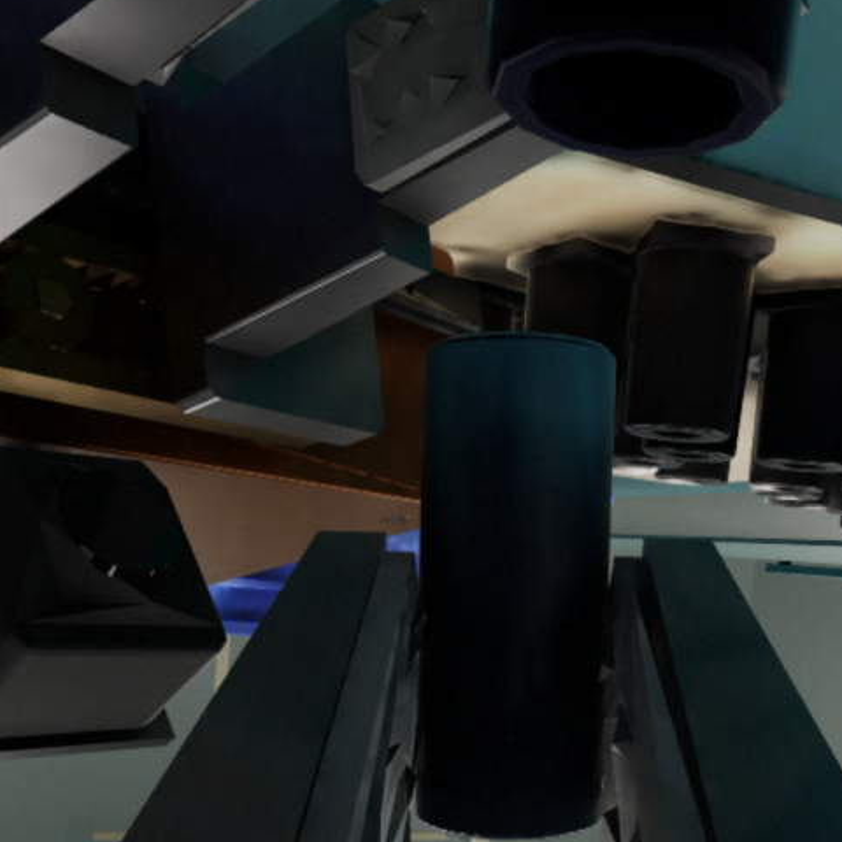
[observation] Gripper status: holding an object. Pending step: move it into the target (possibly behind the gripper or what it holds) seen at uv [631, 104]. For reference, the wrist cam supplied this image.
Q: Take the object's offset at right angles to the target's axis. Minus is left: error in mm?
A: -5.6 mm
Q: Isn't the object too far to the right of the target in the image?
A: No
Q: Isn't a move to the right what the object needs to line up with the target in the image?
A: Yes
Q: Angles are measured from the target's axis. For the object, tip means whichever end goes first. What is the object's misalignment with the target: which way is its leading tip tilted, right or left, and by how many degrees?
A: Left, 4 degrees
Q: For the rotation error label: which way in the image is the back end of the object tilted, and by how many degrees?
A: Right, 4°
